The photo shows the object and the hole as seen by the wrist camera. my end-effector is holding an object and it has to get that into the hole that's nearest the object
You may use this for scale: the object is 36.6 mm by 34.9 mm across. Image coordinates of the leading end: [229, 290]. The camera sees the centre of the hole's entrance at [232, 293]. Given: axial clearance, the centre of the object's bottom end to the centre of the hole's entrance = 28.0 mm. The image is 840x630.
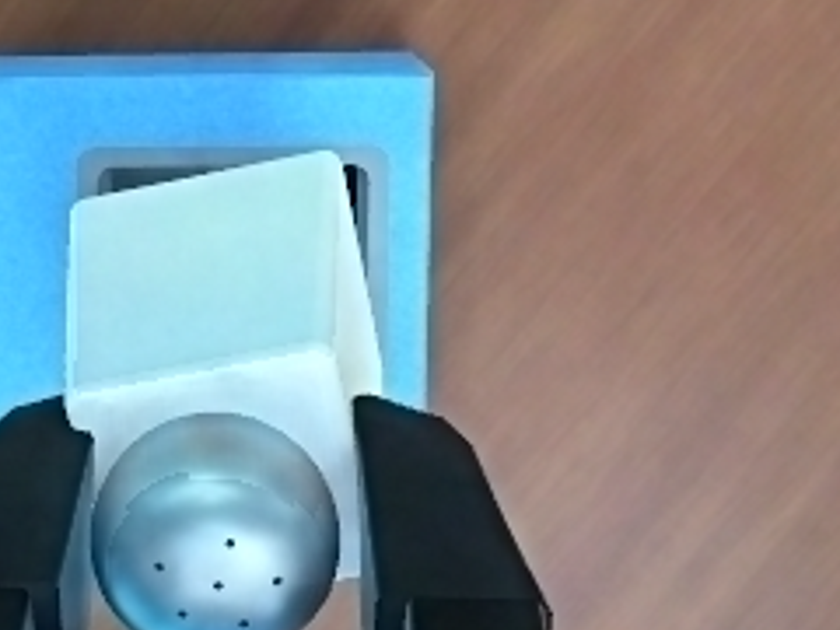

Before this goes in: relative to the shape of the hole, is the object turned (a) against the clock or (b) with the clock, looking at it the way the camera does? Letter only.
a
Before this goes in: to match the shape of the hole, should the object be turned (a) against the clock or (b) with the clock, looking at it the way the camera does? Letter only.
b
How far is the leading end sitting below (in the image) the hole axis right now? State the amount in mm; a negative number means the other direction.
-7
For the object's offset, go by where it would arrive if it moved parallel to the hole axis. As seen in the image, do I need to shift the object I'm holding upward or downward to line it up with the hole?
downward
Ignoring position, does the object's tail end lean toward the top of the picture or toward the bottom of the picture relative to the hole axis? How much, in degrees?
Down, 10°
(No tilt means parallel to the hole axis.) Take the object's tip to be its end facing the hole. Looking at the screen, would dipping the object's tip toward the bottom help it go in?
Yes
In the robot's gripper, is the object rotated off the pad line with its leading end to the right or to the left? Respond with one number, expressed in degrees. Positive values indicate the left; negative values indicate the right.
1
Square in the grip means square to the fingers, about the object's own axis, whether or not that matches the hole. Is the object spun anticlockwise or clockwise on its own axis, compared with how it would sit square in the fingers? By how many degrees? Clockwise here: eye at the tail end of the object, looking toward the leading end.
Anticlockwise, 12°
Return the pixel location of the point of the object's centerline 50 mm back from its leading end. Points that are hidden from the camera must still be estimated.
[225, 467]
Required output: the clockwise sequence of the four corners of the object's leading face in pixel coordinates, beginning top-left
[68, 199], [338, 144], [384, 379], [128, 426]
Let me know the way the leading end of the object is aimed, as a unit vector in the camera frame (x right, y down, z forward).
[0.06, -0.41, 0.91]
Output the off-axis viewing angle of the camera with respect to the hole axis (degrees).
13°
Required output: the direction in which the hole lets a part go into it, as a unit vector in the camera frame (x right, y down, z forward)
[0.06, -0.24, 0.97]
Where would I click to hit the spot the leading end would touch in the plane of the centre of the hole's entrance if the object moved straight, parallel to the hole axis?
[230, 249]
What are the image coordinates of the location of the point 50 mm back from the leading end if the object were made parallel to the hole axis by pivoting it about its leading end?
[225, 394]
